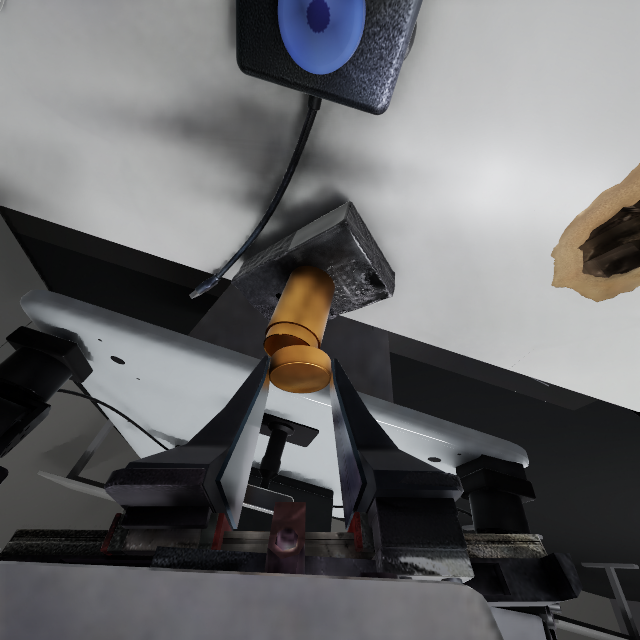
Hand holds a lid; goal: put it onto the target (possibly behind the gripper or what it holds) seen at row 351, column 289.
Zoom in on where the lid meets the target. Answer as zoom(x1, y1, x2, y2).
zoom(250, 270, 410, 430)
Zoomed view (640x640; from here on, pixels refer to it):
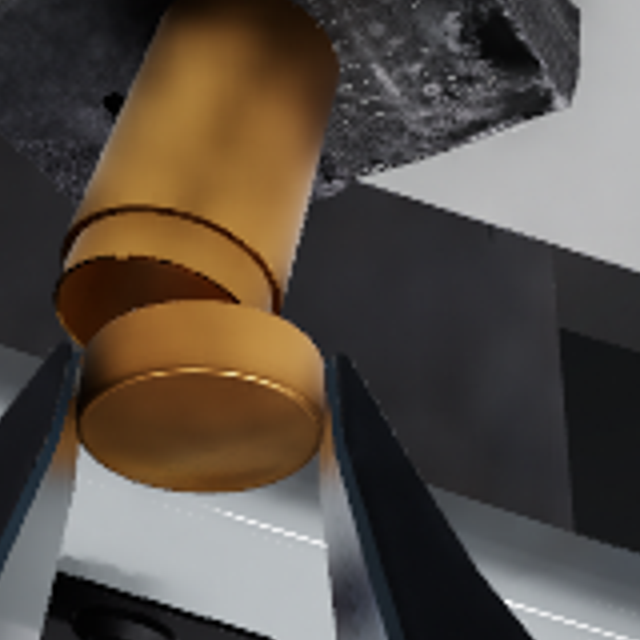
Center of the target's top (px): [156, 325]
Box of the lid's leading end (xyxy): [82, 299, 323, 433]
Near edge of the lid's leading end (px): [228, 301]
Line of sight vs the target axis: 56°
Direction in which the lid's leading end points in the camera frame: [0.00, -0.74, 0.67]
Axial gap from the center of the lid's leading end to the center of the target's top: 5.8 mm
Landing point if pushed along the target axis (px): [213, 338]
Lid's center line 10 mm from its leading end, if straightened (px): [185, 433]
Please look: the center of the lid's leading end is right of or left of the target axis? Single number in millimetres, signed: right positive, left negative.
8.4
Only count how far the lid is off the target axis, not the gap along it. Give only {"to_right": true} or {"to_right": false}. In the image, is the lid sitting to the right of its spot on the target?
{"to_right": true}
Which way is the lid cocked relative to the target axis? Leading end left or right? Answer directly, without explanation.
Left
